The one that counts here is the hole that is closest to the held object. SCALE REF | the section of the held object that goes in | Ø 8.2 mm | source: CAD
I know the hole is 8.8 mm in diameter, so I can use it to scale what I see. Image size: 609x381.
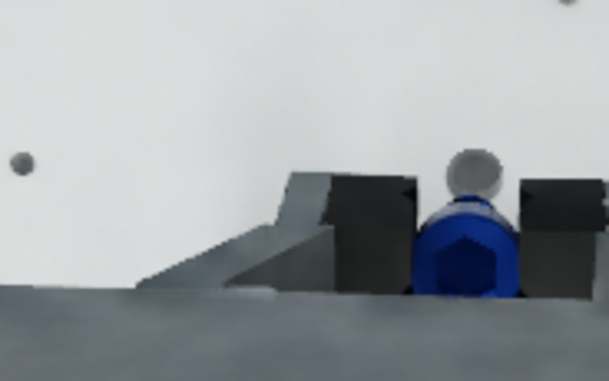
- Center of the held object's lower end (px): (469, 226)
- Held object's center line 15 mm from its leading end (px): (467, 248)
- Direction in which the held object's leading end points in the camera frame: [-0.04, -0.17, 0.98]
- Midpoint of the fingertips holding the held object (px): (468, 228)
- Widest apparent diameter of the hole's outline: 57 px
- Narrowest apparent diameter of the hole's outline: 55 px
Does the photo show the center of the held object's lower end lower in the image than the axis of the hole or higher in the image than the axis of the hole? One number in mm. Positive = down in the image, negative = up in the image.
-4
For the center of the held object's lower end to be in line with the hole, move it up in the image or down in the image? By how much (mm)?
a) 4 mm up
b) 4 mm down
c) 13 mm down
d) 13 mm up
b
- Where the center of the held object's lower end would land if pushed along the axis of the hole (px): (472, 151)
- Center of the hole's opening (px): (474, 176)
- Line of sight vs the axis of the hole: 12°
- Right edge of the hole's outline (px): (503, 176)
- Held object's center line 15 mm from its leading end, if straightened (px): (468, 256)
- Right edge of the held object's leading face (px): (502, 226)
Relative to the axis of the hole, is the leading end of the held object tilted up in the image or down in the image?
Down
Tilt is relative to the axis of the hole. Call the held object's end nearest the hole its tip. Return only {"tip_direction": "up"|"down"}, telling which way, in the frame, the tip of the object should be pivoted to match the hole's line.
{"tip_direction": "up"}
